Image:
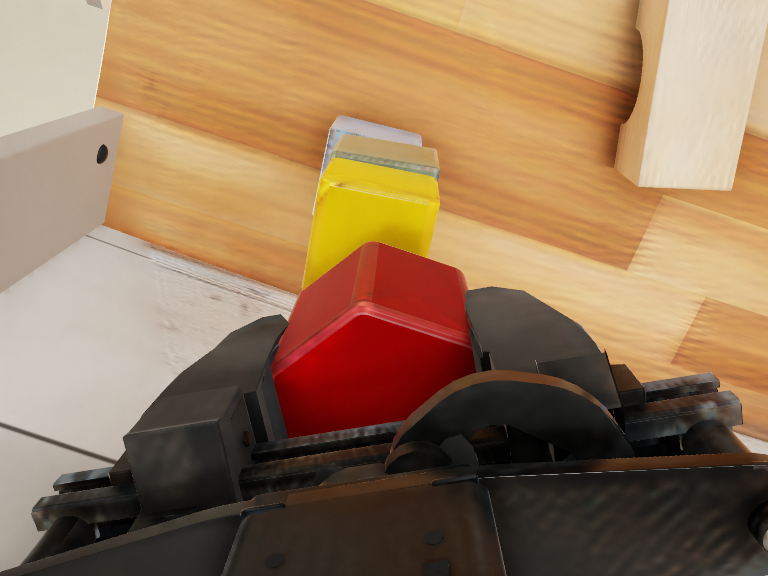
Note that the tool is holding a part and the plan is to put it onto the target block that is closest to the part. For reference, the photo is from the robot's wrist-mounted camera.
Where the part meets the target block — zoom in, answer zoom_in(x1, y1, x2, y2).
zoom_in(150, 80, 540, 470)
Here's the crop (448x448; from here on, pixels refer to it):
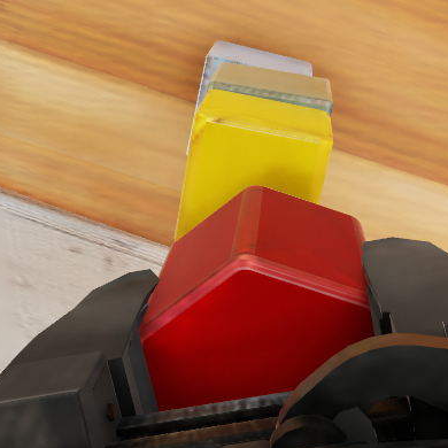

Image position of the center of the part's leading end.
[273, 286]

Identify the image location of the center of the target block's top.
[250, 195]

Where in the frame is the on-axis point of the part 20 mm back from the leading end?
[270, 329]

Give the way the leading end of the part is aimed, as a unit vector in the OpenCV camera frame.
[0.03, -0.32, 0.95]

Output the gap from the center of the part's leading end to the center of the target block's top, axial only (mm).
17.5

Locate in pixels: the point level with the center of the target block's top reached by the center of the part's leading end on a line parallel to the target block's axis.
[276, 252]

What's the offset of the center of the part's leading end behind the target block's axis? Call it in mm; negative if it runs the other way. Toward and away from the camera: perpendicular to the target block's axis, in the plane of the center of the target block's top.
12.1

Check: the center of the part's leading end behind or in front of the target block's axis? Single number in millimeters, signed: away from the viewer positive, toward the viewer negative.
12.1

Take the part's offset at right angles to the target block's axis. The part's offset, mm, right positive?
7.0 mm

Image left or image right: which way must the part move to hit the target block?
Image left

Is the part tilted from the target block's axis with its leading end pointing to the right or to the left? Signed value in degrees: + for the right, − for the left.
-1
